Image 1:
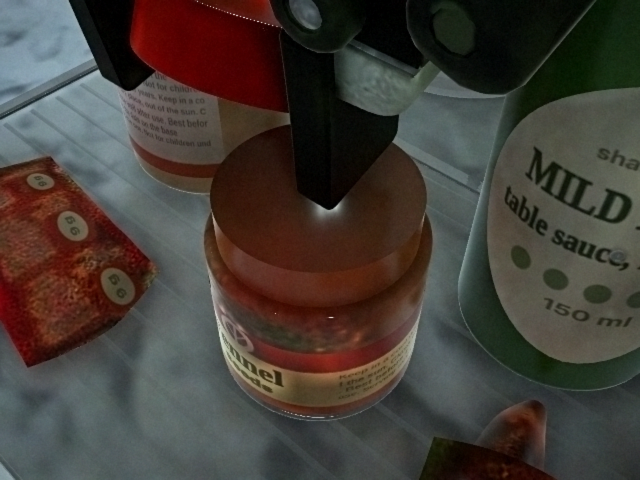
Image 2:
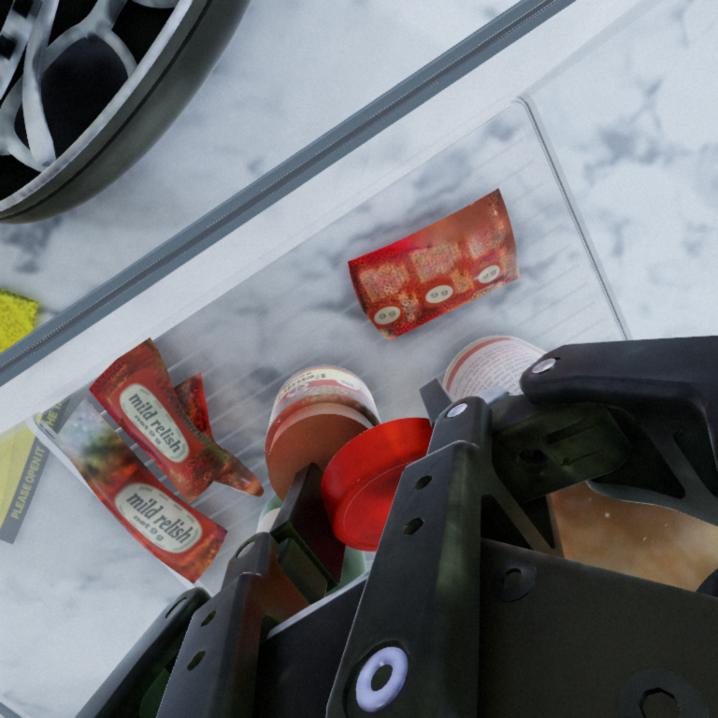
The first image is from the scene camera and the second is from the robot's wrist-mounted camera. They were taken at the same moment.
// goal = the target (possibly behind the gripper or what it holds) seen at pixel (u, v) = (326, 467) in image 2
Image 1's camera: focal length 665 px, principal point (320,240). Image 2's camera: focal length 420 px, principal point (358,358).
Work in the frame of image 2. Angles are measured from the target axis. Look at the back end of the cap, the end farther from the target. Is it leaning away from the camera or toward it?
Away
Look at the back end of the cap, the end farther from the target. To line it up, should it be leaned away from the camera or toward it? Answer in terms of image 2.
Toward it
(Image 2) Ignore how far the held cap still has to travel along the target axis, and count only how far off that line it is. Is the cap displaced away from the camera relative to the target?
No
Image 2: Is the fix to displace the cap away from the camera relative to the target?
Yes
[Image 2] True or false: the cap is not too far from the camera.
True
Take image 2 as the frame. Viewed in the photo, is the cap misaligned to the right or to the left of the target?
Right
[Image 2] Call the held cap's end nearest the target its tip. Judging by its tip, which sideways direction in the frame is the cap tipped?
Left
